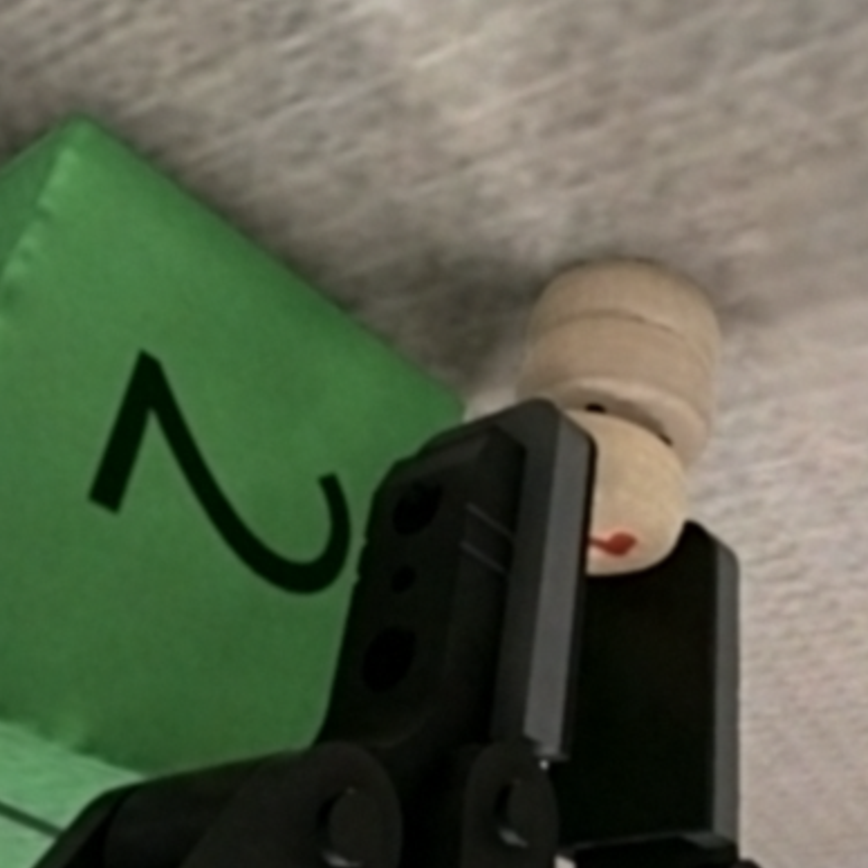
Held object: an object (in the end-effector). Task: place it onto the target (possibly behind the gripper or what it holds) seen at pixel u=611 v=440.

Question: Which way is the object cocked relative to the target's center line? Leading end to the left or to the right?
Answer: right
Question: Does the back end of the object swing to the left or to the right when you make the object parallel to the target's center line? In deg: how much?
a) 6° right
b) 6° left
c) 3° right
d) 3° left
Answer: c
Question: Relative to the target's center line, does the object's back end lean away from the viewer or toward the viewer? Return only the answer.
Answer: away
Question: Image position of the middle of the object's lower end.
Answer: [586, 458]
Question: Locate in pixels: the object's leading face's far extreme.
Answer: [582, 503]
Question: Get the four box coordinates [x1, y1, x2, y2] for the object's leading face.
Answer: [489, 404, 684, 505]
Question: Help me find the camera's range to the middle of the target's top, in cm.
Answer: 14.8 cm
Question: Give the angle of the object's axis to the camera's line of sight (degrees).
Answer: 61
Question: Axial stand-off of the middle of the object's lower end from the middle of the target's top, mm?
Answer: 3 mm
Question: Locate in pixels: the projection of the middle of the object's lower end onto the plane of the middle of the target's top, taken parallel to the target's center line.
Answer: [588, 437]
